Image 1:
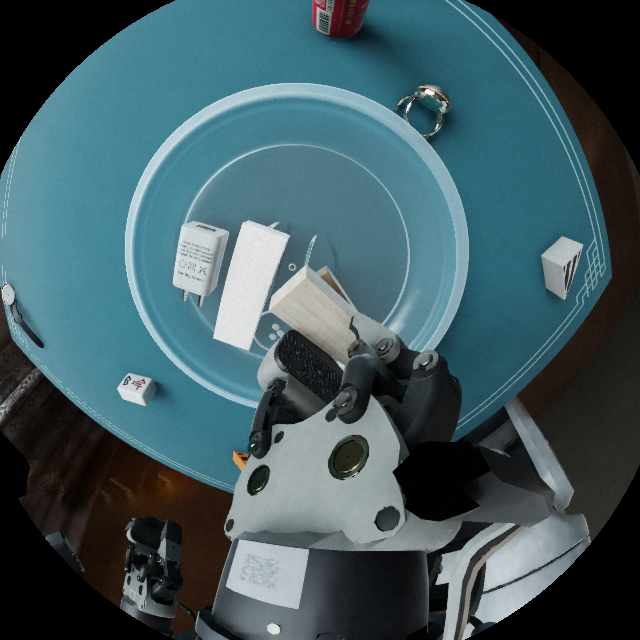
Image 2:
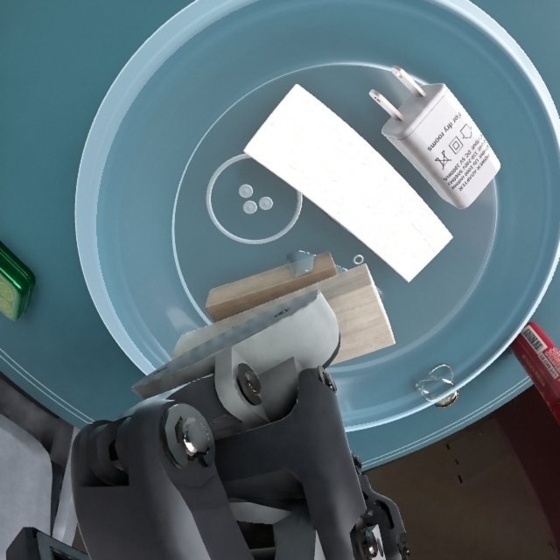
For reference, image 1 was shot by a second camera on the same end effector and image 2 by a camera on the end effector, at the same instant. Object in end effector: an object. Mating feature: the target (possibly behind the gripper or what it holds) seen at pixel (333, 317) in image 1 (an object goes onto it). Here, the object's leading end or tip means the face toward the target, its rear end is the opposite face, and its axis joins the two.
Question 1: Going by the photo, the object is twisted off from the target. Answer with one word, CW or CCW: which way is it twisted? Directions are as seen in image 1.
CCW
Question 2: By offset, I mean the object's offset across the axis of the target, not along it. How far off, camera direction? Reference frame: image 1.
1 mm too far from the camera.
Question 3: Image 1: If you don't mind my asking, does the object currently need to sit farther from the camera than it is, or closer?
closer
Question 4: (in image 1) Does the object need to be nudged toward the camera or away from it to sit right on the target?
Toward it
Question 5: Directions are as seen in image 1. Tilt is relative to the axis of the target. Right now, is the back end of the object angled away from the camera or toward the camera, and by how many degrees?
Away from the camera, 9 degrees
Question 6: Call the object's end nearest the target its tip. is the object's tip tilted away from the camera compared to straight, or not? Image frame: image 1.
no
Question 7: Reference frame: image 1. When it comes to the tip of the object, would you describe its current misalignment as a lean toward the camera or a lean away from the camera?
Toward
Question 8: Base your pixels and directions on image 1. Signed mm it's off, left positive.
-3 mm
